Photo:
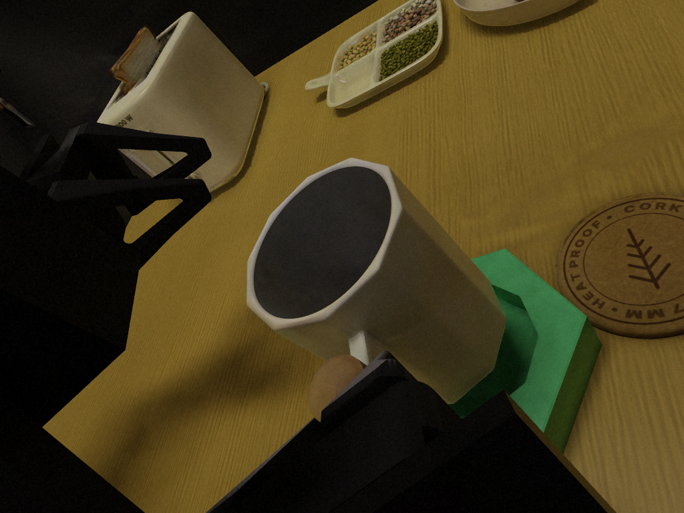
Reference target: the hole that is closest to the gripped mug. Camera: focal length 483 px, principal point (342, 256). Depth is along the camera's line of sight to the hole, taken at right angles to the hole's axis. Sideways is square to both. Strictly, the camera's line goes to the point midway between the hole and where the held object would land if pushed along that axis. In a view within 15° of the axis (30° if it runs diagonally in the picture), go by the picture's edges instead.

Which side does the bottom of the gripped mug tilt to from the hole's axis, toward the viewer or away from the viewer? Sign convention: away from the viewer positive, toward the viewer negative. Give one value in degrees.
1.8
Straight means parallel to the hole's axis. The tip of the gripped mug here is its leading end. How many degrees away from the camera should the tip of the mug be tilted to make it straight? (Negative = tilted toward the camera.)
-1.8°
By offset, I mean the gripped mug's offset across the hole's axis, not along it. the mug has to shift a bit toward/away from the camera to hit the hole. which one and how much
away, 1.1 mm
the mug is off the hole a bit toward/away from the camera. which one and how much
toward, 1.1 mm
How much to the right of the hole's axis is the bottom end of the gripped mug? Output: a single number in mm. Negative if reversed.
-6.6
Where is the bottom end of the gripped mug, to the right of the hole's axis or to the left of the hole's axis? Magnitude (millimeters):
6.6 mm left
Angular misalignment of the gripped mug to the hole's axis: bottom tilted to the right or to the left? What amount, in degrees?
3.9 deg right
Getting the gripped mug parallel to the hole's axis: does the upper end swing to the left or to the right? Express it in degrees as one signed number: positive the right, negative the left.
3.9
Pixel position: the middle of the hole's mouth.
(460, 344)
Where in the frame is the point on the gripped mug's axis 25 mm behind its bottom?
(411, 316)
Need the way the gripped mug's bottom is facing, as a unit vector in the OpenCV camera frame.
[0.60, 0.49, 0.64]
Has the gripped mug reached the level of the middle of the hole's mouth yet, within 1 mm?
No
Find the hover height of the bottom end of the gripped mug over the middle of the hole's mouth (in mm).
25.3
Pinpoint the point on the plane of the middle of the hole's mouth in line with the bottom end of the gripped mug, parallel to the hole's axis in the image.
(453, 353)
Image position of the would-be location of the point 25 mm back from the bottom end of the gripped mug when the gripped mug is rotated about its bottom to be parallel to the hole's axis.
(412, 312)
